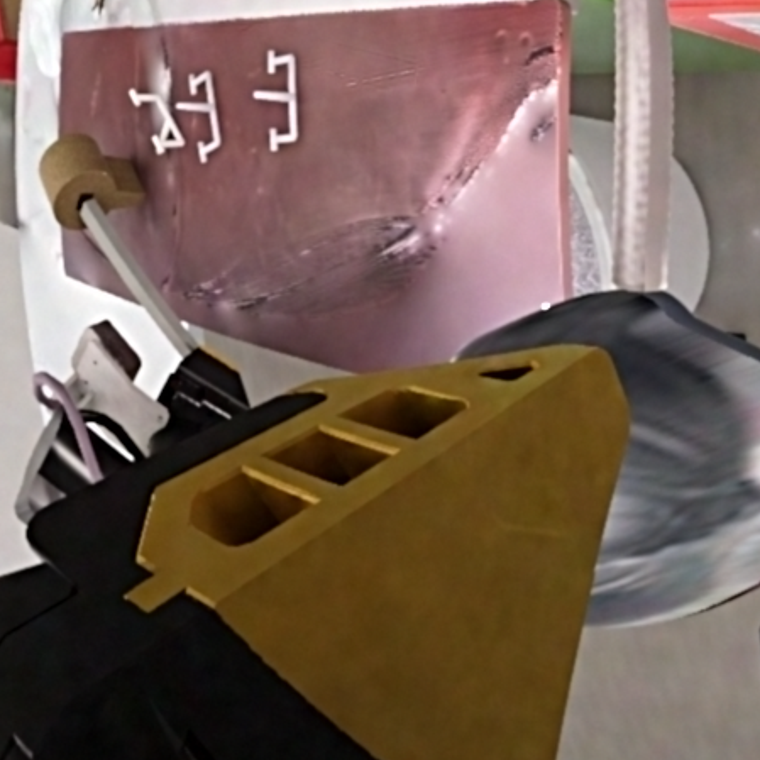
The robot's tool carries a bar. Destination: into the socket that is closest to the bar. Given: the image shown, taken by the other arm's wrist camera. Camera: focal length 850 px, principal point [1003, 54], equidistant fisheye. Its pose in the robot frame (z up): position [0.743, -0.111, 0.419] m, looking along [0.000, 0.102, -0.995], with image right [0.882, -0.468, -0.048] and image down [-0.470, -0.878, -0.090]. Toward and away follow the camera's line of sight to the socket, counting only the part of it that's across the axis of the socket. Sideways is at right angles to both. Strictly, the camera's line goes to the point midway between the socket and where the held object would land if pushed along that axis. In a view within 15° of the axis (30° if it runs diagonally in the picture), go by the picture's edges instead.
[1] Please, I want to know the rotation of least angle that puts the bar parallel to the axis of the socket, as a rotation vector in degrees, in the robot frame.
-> [-13, -6, 4]
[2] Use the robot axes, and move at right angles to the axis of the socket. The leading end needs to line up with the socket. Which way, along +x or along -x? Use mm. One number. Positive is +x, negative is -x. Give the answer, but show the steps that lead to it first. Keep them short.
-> Move right ≈ 0.0 mm, along [0.51, 0.22, -0.83]
Move to the far side ≈ 0.3 mm, along [-0.77, -0.33, -0.55]
x: 0.0 × 0.51 + 0.3 × -0.77 = -0.2 mm
Answer: -0.2
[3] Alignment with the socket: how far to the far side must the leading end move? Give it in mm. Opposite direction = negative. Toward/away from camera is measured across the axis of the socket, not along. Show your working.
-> Leading end at [87, 206], socket at [85, 201]
Gap along the axis ≈ 5.3 mm
Pushed straight in, it lands at [85, 201]
Its miss has a component of 0.2 px to the near side
Scale that way ≈ 0.84 px/mm
Offset = 0.2 / 0.84 = 0.2 mm
Answer: +0.2
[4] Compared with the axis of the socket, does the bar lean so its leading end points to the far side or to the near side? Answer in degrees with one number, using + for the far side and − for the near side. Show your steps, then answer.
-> Leading end at [87, 206]
50 mm back along its center line: [119, 255]
If it were straight, that would be at [108, 254]
The difference has a component of 7.9 px to the far side
At about 0.8 px/mm, that's 7.9 / 0.8 = 9.9 mm
Its back end leans asin(9.9 / 50) = 11° that way, so its leading end points to the near side
Answer: -11
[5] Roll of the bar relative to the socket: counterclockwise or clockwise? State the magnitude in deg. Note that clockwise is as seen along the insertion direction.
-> Can't tell exactly from this view: probably between 11 degrees clockwise and 21 degrees counterclockwise. I'd look again from closer, or from another side.
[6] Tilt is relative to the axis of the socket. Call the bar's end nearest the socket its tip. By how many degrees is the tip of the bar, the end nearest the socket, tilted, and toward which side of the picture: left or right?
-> 9° to the left
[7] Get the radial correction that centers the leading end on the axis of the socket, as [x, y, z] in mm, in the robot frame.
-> [-0.2, -0.1, -0.2]
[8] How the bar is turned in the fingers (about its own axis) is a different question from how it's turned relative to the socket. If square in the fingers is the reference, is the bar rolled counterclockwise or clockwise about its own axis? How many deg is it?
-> Hard to tell from this view: probably between 8 degrees counterclockwise and 39 degrees counterclockwise. I'd look again from closer, or from another side.
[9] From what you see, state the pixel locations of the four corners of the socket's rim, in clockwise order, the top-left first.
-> [80, 193], [94, 193], [89, 209], [75, 209]
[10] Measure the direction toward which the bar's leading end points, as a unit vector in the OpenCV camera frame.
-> [-0.72, -0.68, -0.15]
